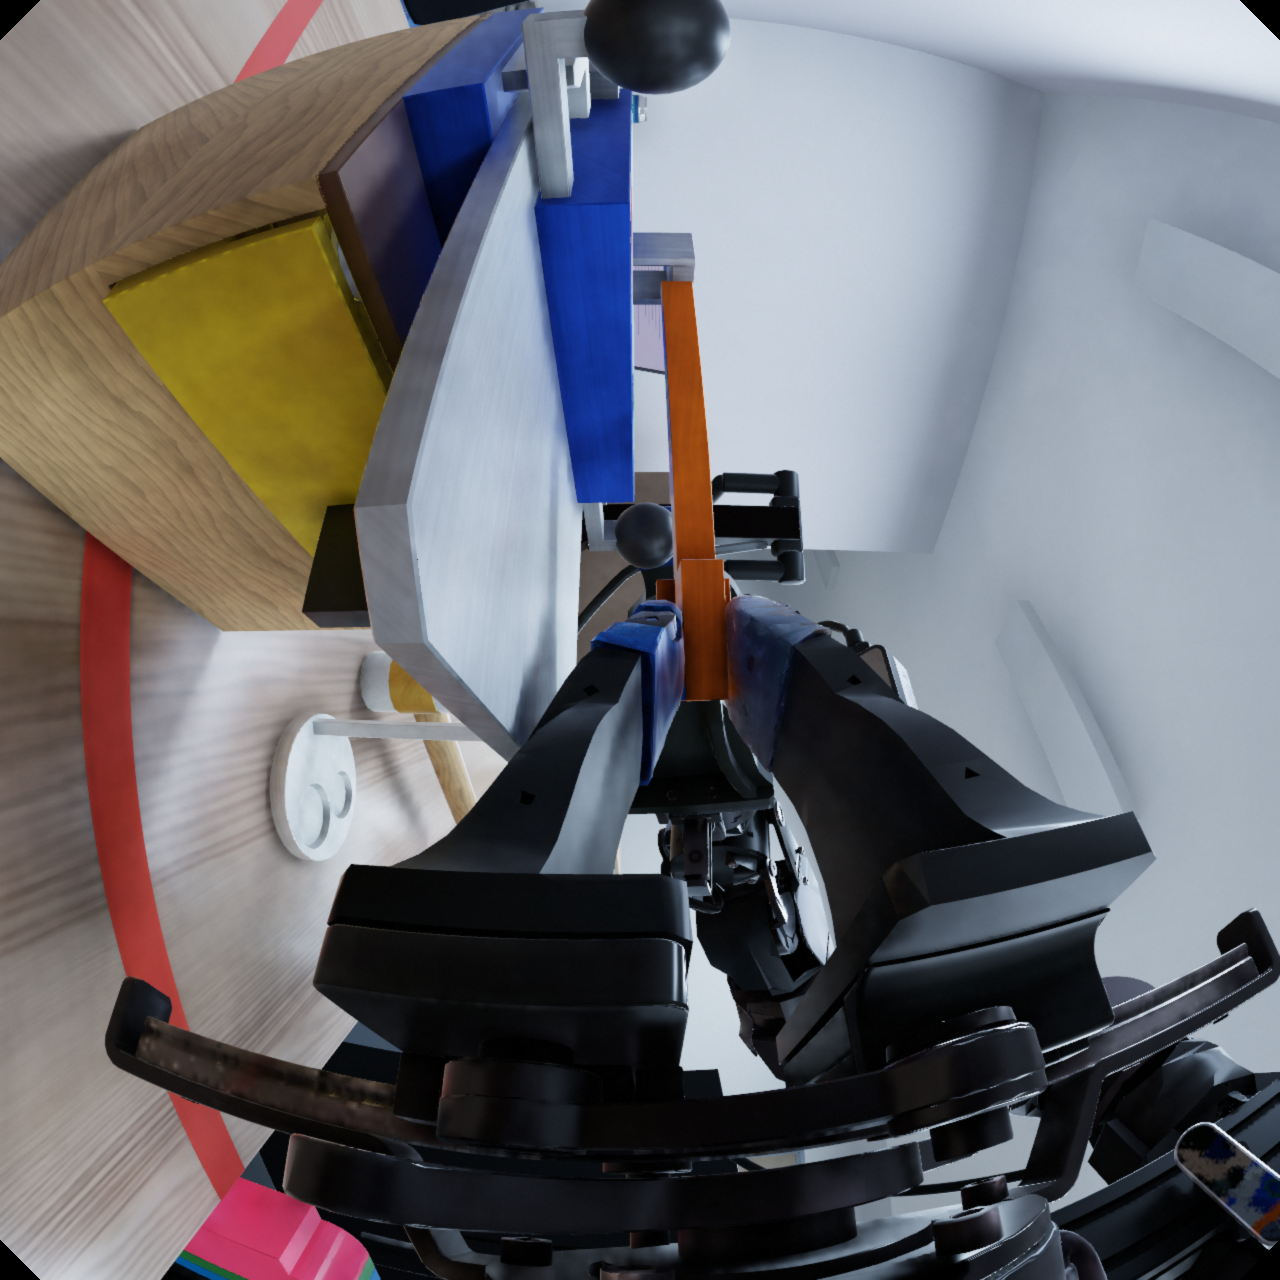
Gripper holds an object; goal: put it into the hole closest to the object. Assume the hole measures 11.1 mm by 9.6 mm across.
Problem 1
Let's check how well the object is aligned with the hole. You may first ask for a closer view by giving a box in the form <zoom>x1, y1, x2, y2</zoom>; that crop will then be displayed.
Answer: <zoom>610, 220, 800, 410</zoom>
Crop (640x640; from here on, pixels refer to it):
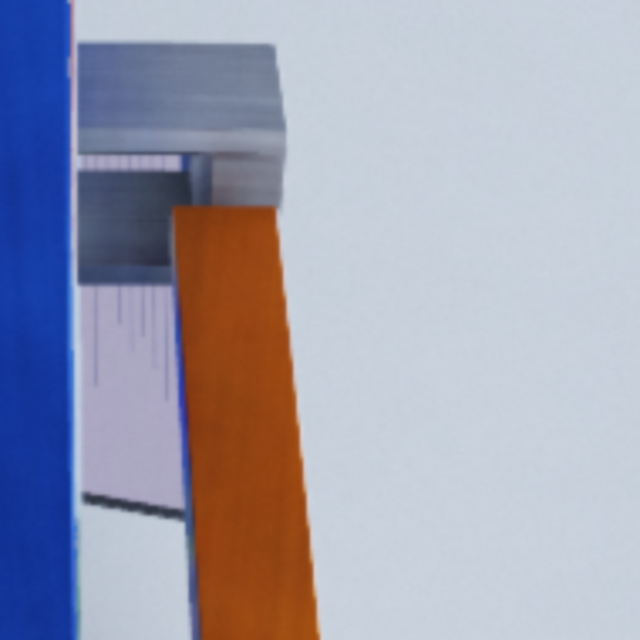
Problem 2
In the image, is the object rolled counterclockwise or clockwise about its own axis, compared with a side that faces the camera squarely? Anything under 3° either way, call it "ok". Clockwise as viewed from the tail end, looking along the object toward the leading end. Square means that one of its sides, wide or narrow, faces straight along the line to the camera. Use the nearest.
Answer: clockwise
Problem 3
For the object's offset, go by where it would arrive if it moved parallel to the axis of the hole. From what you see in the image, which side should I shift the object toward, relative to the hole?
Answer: The left
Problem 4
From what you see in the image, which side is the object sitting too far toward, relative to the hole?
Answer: The right
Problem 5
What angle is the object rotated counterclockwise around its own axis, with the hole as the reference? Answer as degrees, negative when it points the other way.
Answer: 0
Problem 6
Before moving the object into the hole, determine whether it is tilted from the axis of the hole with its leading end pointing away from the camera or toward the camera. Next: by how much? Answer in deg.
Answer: toward, 16°
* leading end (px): [223, 222]
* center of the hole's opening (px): [127, 208]
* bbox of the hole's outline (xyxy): [52, 158, 202, 257]
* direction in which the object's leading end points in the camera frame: [-0.03, -1.00, 0.09]
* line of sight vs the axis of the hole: 35°
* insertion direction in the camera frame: [-0.01, -0.93, 0.37]
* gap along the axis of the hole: 3.4 mm
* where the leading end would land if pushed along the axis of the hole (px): [221, 198]
